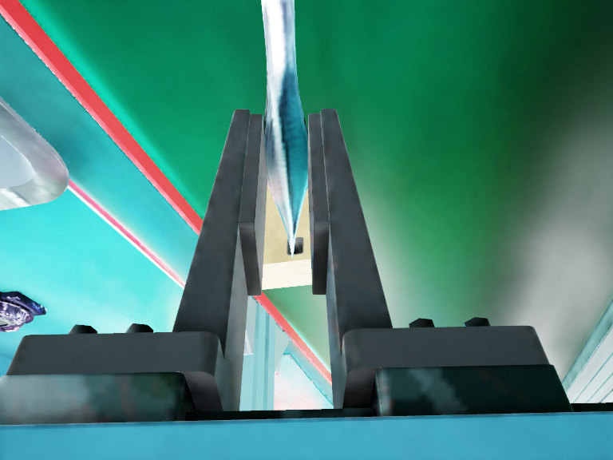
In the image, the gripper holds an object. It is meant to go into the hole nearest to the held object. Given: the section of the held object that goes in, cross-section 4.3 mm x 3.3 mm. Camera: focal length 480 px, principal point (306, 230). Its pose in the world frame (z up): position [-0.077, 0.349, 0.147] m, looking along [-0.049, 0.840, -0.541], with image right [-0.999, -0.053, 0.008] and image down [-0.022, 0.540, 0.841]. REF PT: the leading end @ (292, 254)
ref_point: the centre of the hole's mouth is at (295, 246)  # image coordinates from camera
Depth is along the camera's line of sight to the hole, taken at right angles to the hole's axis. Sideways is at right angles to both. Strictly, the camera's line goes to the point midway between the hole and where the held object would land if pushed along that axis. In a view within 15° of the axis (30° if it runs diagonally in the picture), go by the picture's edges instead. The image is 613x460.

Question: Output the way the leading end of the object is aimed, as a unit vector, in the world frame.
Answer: [-0.06, 1.00, 0.01]
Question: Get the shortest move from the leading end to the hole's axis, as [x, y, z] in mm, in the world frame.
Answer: [0.8, 0.2, -8.3]
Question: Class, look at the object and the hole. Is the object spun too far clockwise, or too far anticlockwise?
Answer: anticlockwise
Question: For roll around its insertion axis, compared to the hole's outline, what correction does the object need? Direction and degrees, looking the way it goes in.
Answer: Clockwise 11°
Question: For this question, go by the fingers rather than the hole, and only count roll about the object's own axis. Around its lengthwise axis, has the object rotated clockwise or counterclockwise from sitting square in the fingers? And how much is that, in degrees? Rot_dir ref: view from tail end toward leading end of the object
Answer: counterclockwise, 10°
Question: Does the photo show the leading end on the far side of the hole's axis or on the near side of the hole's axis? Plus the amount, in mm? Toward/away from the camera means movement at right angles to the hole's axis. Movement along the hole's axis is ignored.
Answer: near side, 7.9 mm
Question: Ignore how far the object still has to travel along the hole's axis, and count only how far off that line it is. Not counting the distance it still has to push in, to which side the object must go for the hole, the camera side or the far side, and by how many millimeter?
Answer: To the far side, 7.9 mm.
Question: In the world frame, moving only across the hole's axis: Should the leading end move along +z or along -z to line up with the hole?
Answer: -z
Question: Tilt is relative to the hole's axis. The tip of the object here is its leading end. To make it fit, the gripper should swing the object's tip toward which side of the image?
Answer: Right
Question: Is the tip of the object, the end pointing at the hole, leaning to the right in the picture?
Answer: No
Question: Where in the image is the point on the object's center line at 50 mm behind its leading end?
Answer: (287, 164)
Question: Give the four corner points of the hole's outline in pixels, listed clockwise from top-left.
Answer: (287, 239), (302, 237), (302, 253), (287, 254)
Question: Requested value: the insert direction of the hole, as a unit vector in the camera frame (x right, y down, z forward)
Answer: [0.22, 0.53, 0.82]
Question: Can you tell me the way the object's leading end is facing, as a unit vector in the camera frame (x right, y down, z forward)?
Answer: [0.00, 0.55, 0.83]
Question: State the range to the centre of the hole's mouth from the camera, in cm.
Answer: 18.9 cm
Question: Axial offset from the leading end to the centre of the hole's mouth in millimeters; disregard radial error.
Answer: 7.8 mm
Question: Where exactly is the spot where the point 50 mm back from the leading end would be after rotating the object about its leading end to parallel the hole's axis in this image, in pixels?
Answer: (249, 169)
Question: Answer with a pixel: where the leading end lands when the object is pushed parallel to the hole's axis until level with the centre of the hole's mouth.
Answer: (297, 264)
